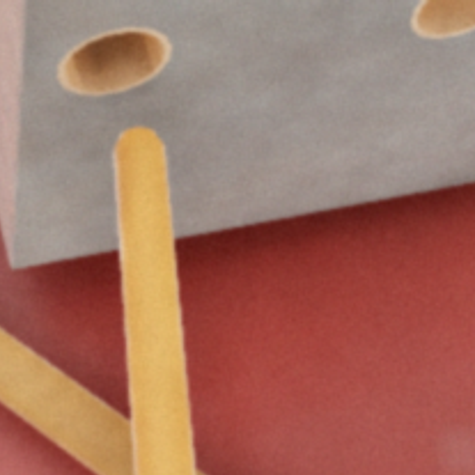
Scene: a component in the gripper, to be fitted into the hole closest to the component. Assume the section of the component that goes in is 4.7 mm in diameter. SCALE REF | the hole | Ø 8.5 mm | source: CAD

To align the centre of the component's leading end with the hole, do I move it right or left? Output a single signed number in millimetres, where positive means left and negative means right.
0.2
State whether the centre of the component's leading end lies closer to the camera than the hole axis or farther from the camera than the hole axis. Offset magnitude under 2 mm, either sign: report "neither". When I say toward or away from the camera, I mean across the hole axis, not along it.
farther
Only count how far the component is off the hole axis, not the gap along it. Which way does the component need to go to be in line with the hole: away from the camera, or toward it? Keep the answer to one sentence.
It needs to go toward the camera.
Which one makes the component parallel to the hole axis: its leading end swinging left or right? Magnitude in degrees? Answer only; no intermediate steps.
left, 10°
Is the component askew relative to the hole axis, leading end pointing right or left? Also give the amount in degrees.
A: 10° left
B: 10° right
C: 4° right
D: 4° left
B
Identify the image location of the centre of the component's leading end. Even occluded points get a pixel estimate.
(137, 136)
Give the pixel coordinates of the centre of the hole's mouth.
(114, 62)
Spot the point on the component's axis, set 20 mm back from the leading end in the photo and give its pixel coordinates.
(156, 361)
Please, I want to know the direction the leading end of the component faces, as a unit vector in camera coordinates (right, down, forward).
[-0.08, -0.96, 0.27]
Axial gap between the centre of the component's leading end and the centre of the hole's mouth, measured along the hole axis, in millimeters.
5.3 mm
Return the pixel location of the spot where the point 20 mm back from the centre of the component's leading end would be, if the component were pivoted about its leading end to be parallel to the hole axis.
(200, 353)
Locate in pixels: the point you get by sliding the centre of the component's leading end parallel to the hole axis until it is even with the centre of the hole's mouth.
(122, 81)
